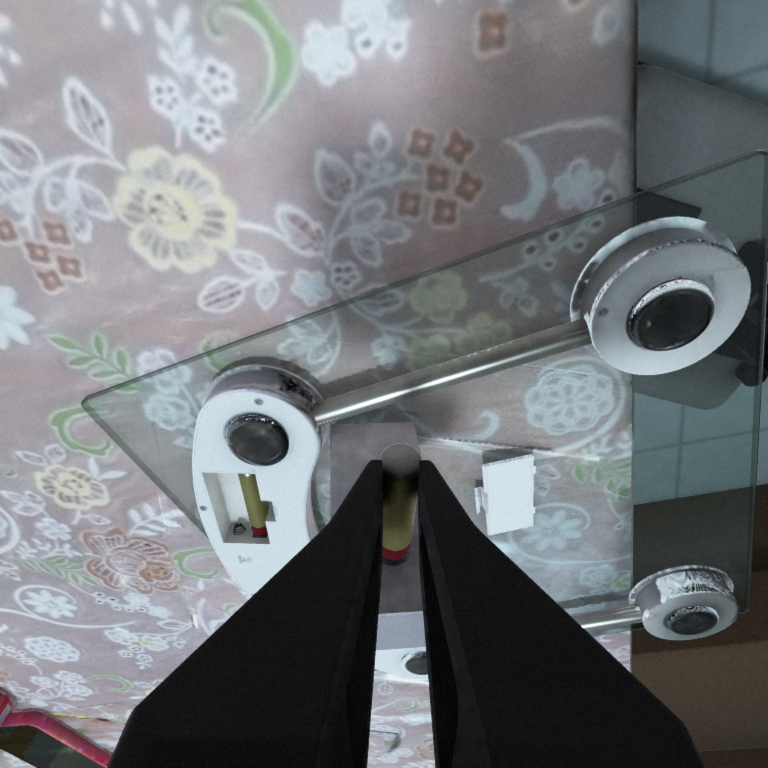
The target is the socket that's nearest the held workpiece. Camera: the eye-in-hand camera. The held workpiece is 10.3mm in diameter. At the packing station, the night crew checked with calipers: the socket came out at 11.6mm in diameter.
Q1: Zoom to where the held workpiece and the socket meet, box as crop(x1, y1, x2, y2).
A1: crop(280, 440, 470, 630)
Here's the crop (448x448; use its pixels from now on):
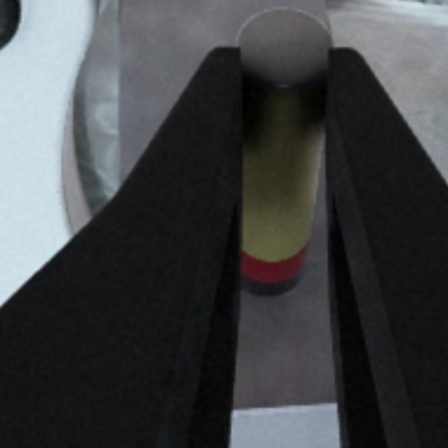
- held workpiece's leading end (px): (268, 252)
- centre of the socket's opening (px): (264, 258)
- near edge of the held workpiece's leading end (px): (265, 287)
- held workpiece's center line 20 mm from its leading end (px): (275, 170)
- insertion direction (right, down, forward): [-0.04, 0.82, 0.58]
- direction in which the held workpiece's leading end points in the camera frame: [-0.03, 0.72, 0.69]
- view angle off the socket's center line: 36 degrees
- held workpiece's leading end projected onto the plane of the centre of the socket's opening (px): (266, 273)
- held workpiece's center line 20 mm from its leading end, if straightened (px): (276, 150)
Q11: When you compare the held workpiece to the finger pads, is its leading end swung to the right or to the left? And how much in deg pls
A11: 3 degrees left
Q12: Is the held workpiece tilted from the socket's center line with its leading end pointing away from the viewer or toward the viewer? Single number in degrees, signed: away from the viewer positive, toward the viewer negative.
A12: 8
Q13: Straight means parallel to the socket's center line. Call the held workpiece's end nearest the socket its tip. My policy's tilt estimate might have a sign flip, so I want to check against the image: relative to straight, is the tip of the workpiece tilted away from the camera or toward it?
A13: The tip is tilted away from the camera.
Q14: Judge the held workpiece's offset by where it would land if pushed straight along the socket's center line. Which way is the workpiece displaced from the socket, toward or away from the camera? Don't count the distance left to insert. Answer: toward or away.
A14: toward
